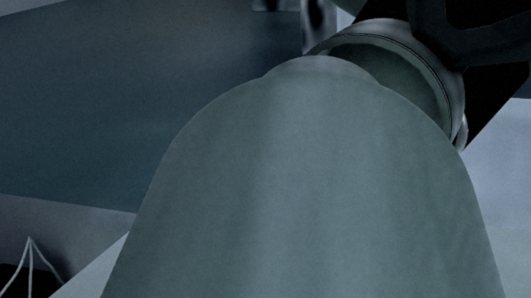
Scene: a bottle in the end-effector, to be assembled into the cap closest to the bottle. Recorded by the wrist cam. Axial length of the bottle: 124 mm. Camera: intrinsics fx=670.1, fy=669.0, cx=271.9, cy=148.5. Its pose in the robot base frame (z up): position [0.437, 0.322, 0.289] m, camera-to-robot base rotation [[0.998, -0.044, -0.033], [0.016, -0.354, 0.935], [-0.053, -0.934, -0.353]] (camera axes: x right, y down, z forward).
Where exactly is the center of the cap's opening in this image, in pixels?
(360,122)

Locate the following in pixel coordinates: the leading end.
(317,124)

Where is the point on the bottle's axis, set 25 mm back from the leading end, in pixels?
(314,172)

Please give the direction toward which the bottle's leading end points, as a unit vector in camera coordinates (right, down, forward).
[0.09, -0.51, 0.85]

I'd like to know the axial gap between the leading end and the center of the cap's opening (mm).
10.0 mm

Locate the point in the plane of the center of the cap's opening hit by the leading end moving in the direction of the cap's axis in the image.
(329,113)

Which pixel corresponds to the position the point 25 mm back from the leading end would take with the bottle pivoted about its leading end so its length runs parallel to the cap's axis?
(283,155)

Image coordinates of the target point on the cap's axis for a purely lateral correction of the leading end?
(350,133)

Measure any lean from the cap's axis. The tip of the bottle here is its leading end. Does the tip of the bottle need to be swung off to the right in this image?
Yes.

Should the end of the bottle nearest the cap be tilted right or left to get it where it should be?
right

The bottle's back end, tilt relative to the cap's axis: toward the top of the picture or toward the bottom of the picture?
down

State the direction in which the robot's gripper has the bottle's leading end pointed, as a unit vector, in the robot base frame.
[0.09, 0.98, 0.17]

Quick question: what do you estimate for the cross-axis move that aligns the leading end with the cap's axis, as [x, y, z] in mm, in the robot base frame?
[8.8, -3.7, -1.9]

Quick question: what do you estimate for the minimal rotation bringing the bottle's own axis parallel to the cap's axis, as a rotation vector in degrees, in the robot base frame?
[-9, 4, -18]

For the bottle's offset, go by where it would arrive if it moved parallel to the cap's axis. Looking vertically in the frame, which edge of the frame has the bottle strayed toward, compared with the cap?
The top edge

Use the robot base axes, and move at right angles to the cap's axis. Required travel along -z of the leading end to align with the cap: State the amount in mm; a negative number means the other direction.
1.9
